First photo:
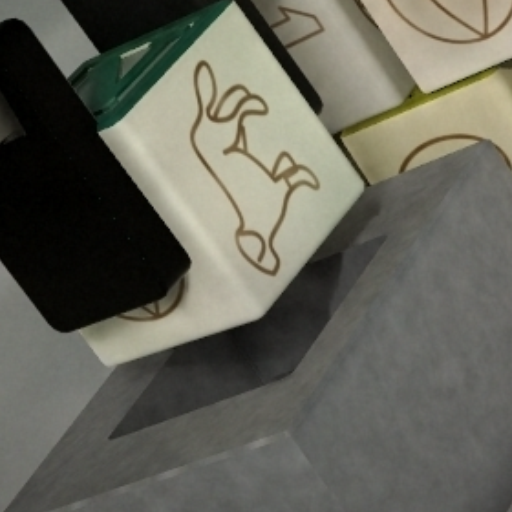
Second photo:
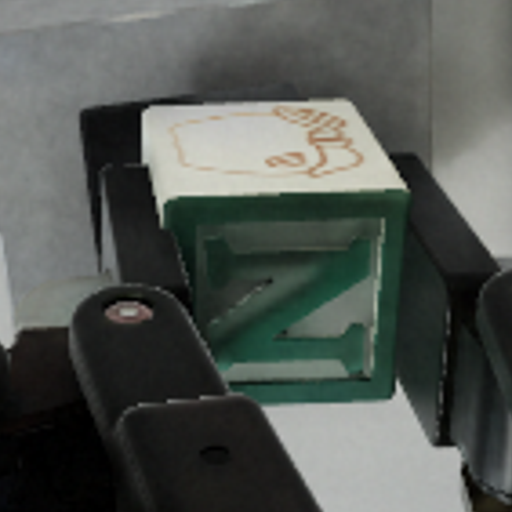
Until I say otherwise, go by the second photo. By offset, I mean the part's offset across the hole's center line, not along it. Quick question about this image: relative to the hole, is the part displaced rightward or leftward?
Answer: It's displaced rightward.

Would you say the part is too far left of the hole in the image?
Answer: No

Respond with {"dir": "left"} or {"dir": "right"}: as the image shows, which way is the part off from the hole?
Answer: {"dir": "right"}

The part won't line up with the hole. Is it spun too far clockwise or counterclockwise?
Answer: It's spun 5° too far clockwise.
